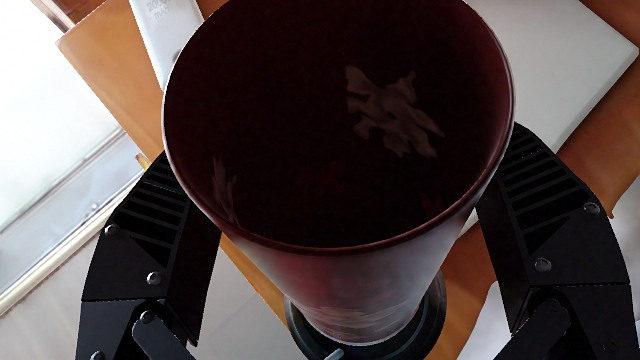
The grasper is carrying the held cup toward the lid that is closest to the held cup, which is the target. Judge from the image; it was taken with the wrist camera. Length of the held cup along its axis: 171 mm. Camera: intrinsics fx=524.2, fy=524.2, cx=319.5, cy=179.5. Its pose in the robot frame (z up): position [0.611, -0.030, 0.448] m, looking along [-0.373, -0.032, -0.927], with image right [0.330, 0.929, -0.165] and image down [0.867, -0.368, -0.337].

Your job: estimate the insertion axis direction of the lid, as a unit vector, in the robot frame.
[0.00, 0.00, -1.00]

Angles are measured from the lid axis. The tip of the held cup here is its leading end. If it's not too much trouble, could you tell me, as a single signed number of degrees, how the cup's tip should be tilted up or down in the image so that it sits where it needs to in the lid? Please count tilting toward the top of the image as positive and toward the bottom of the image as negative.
+7°

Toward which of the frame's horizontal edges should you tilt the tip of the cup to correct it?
Toward the top edge

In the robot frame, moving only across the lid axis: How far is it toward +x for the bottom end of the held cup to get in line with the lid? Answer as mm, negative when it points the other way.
4.1

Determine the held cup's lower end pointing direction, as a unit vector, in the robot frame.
[0.09, -0.10, -0.99]

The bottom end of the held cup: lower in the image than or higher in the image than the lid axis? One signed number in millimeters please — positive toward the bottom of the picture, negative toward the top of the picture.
-4.1

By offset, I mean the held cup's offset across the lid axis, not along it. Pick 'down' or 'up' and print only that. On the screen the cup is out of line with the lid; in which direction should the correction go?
down

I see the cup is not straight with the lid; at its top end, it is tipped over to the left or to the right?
It is tipped to the right.

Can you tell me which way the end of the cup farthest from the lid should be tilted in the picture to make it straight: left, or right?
Left
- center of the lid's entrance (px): (361, 294)
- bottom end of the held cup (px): (358, 283)
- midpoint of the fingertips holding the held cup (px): (343, 111)
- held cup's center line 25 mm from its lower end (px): (356, 269)
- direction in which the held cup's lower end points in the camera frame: [0.10, 0.45, 0.89]

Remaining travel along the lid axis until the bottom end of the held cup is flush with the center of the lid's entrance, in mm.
Can't tell exactly from nearly end-on: roughly 0 to 17 mm. A side view would help.
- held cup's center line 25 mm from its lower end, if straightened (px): (353, 275)
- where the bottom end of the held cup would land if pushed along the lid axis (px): (360, 286)
